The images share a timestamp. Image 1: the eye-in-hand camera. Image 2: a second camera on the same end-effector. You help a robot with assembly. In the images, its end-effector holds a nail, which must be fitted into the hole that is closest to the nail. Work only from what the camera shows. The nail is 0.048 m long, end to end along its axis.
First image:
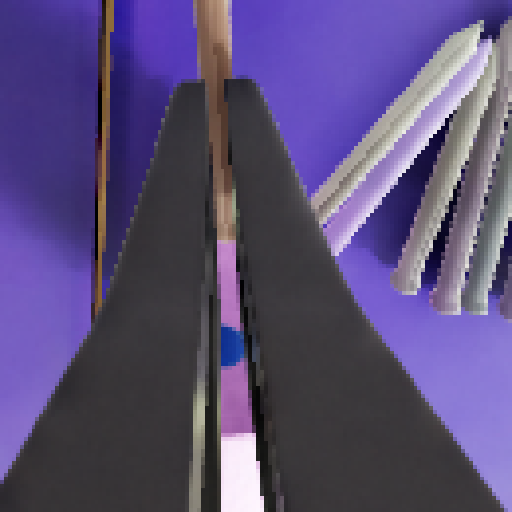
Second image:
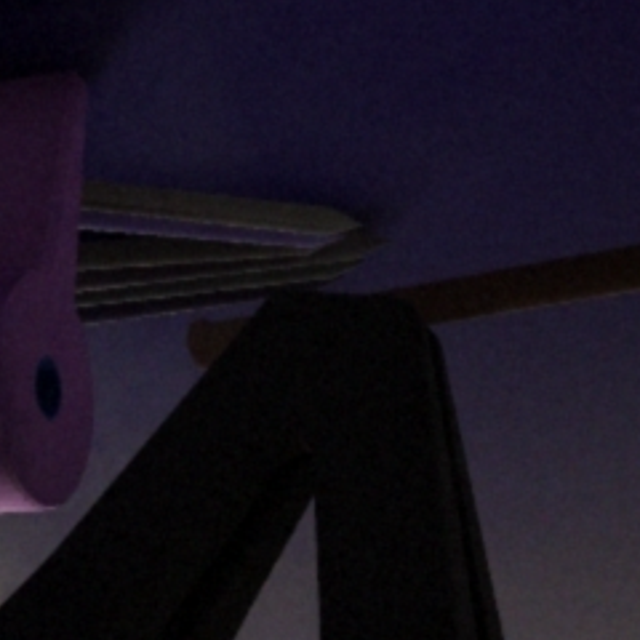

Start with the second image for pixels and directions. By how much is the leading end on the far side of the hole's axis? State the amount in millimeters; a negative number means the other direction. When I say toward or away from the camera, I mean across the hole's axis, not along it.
1

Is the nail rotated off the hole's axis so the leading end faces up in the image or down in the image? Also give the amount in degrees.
down, 4°

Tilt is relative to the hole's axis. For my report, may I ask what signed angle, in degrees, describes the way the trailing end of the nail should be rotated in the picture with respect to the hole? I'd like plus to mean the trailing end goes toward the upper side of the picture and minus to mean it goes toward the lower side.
-4°

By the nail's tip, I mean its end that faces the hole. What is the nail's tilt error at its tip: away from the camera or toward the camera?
The tip is off by 8° away from the camera.

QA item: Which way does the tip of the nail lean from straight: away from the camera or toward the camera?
The tip leans 8° away from the camera.
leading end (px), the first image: (227, 229)
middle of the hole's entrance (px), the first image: (220, 345)
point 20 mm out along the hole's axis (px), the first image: (236, 221)
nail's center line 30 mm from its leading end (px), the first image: (211, 16)
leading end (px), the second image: (196, 345)
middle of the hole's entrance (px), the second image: (48, 388)
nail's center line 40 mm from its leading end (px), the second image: (618, 270)
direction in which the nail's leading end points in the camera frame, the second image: [-0.88, 0.19, 0.43]
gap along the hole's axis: 16 mm
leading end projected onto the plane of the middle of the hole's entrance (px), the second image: (49, 359)
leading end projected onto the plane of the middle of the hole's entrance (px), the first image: (215, 324)

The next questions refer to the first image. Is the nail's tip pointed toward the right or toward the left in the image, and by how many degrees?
Toward the right, 8°
